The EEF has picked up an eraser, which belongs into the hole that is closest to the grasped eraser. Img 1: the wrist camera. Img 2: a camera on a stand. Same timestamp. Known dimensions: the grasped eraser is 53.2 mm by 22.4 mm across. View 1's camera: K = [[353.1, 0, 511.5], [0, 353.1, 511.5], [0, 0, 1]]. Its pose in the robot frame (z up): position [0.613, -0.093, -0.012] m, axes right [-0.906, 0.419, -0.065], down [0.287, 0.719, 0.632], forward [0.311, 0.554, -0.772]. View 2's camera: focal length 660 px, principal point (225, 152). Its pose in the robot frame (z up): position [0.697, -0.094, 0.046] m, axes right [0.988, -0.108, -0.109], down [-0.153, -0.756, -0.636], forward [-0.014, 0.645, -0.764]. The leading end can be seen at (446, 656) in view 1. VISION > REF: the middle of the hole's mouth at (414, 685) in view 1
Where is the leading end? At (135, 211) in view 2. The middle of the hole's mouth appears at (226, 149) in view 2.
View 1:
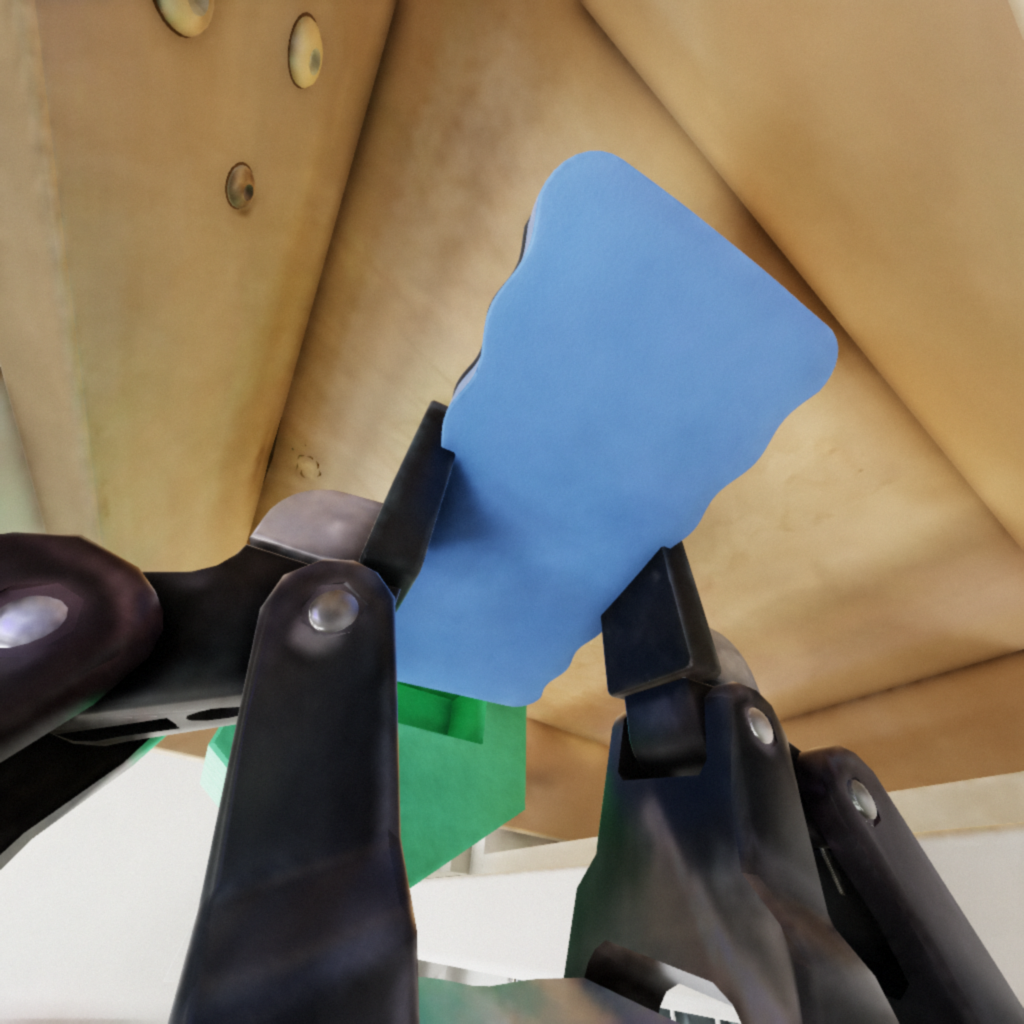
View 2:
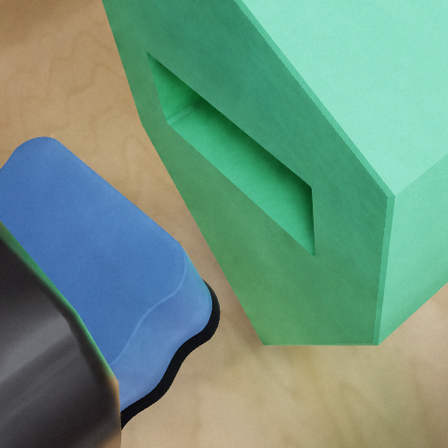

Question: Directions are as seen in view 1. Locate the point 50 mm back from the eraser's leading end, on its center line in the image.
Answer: (527, 527)
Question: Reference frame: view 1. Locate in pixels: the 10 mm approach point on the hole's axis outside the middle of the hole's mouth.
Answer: (427, 673)
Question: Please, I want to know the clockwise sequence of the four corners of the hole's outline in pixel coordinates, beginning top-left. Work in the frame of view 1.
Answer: (347, 625), (489, 673), (482, 745), (313, 700)
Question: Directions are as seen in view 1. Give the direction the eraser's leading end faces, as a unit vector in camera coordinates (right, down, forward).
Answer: [-0.45, 0.77, 0.44]
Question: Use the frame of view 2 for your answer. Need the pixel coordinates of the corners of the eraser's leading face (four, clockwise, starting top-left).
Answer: (50, 130), (191, 248), (225, 297), (95, 184)
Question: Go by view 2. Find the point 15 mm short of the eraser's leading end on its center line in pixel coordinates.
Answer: (82, 265)
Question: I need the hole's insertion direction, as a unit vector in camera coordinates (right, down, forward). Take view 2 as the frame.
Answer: [0.78, -0.54, 0.33]
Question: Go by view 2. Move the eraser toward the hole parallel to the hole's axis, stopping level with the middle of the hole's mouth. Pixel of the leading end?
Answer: (226, 149)
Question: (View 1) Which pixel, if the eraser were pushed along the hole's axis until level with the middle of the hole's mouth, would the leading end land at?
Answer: (414, 685)
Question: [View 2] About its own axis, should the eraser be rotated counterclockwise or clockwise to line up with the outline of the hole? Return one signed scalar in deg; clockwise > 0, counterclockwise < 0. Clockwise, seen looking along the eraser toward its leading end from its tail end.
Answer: 1
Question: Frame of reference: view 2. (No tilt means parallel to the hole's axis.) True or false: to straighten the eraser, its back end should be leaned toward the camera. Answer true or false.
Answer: true
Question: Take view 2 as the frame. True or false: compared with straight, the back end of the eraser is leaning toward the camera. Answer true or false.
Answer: false
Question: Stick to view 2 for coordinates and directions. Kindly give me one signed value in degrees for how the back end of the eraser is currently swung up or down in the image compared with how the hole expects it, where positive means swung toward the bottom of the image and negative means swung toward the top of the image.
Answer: +11°
